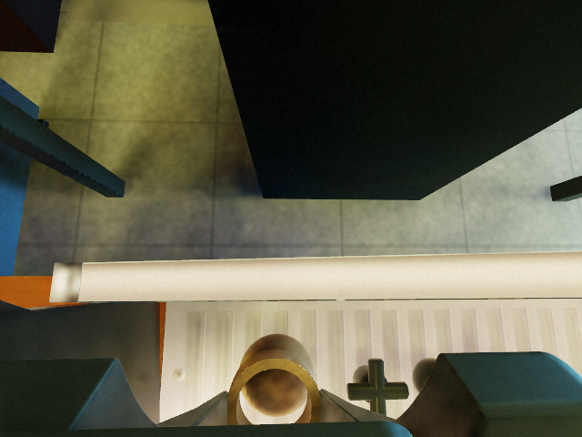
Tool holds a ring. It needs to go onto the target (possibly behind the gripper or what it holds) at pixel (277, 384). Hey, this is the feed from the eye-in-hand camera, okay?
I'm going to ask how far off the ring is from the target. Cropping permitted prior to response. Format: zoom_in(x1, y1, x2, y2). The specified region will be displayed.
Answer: zoom_in(230, 297, 370, 437)
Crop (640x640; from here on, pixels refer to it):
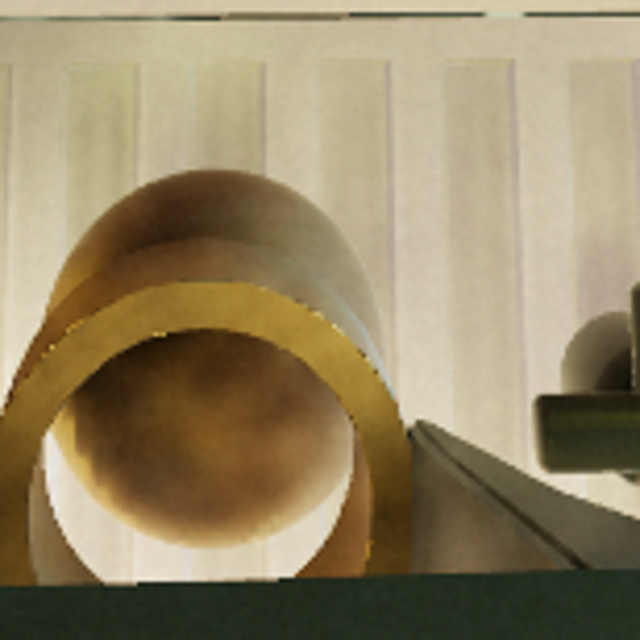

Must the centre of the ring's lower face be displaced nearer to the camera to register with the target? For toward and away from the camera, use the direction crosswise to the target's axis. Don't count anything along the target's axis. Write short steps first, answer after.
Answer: Leading end at (199, 445), target at (214, 400)
Gap along the axis ≈ 2.5 mm
Pushed straight on, it lands at (199, 437)
Its miss has a component of 35.7 px further from the camera
Scale that way ≈ 10.28 px/mm
Offset = 35.7 / 10.28 = 3.5 mm
So: yes

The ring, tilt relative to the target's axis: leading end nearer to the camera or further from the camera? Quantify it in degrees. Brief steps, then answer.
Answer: If it were straight, the ring would be seen about 17° from end-on
It's seen about 20° from end-on
Its rear end leans 20 - 17 = 3° further from the camera, so its leading end points nearer to the camera
So: nearer, 3°

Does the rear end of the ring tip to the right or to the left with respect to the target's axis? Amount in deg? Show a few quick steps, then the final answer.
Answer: Leading end at (199, 445)
10 mm back along its center line: (200, 486)
If it were straight, that would be at (200, 479)
The difference has a component of 0.2 px to the right
At about 10.36 px/mm, that's 0.2 / 10.36 = 0.0 mm
Its rear end leans asin(0.0 / 10) = 0° that way
So: 0°

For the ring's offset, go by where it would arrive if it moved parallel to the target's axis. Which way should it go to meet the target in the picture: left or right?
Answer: Right

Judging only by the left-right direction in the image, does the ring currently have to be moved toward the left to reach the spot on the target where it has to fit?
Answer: No
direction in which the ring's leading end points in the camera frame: [-0.06, 0.14, 0.99]
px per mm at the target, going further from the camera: 10.2
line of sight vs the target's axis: 16°
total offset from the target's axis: 3.9 mm
